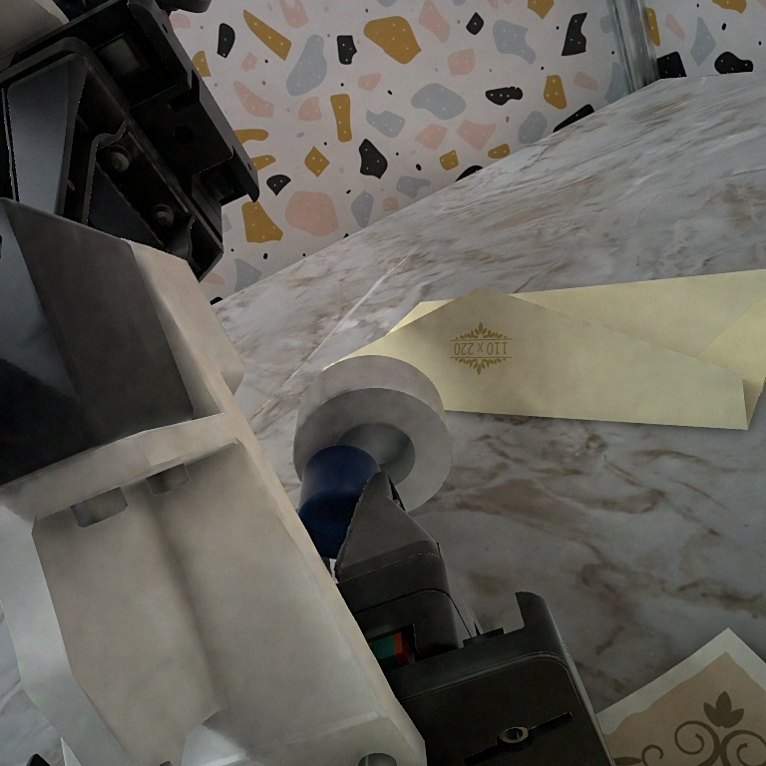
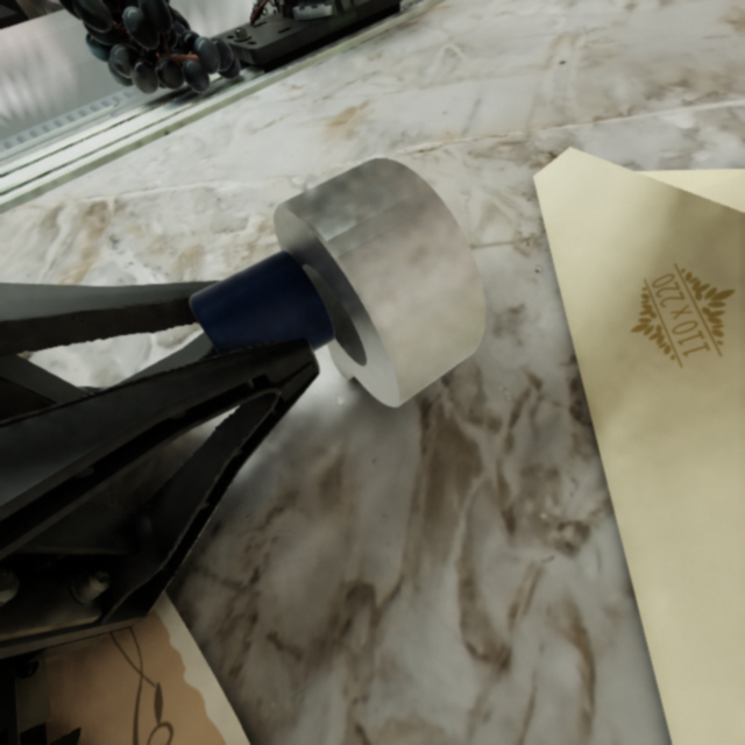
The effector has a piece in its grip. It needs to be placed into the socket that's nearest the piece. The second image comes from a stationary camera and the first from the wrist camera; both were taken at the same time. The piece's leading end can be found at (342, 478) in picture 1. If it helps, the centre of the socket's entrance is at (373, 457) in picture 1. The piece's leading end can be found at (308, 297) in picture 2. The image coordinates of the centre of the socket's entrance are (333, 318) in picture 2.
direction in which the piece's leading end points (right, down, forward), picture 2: [0.81, -0.53, 0.24]
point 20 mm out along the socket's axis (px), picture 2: (260, 362)
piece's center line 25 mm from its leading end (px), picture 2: (221, 345)
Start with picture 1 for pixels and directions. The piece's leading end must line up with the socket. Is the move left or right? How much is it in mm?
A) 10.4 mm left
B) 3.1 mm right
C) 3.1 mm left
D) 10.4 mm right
D
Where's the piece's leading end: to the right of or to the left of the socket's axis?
left
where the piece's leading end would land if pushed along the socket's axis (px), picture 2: (311, 295)
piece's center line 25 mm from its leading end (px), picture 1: (340, 527)
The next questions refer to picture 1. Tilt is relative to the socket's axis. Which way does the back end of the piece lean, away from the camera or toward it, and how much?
Toward the camera, 2 degrees.
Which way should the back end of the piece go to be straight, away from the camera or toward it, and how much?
Away from the camera, 2 degrees.
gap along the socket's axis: 0.9 mm
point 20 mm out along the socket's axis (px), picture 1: (375, 495)
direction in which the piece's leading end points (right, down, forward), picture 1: [-0.04, -0.44, 0.90]
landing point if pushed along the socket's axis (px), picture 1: (342, 476)
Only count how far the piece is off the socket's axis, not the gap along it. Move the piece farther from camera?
No
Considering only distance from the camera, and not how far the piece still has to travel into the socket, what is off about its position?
It is too far from the camera
